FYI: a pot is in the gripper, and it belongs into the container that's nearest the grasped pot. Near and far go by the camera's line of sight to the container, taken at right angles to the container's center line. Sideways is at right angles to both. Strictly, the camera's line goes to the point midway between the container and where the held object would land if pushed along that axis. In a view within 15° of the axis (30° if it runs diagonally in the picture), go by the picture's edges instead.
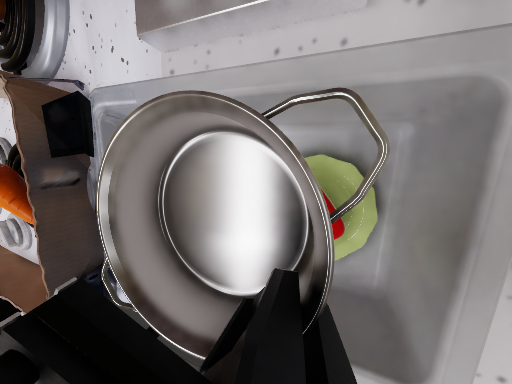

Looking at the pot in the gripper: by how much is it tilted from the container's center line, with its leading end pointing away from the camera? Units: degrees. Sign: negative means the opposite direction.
0
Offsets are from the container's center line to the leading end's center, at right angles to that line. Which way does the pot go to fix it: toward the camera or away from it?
Away from the camera, 23 mm.
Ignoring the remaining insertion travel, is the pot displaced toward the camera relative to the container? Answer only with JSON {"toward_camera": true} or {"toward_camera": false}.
{"toward_camera": true}
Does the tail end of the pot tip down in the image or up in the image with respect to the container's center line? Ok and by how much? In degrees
0°
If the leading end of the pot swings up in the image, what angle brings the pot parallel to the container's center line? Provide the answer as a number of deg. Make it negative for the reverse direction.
0
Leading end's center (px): [225, 217]
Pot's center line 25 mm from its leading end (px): [190, 236]
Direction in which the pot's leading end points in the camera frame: [0.35, -0.15, 0.92]
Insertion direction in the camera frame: [0.36, -0.15, 0.92]
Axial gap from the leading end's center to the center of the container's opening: 30 mm
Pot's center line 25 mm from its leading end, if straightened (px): [189, 236]
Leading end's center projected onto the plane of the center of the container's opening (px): [249, 204]
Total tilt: 0°
